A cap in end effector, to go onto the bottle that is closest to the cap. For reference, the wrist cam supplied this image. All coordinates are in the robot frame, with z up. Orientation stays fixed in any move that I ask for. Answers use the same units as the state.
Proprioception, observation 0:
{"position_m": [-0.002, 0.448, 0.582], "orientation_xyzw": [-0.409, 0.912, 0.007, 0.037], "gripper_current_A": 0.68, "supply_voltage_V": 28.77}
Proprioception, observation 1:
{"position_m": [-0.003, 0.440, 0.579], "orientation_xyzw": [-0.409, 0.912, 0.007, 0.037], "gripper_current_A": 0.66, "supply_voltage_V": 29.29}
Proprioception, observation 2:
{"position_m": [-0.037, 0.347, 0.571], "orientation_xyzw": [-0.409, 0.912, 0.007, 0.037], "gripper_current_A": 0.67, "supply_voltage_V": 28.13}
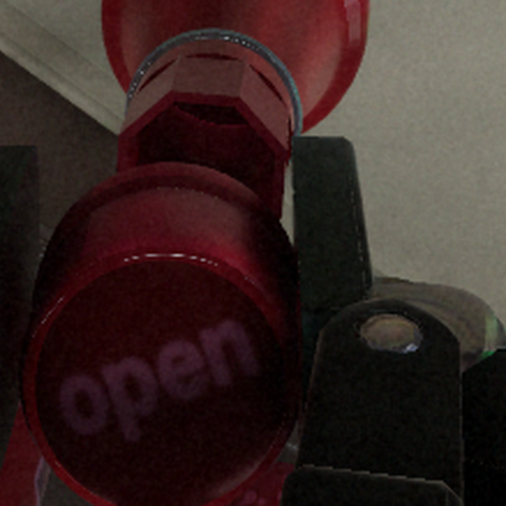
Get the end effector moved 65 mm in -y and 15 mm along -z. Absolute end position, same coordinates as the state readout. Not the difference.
[-0.037, 0.282, 0.556]

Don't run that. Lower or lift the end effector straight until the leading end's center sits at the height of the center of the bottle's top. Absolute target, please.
[-0.037, 0.347, 0.541]

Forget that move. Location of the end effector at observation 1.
[-0.003, 0.440, 0.579]
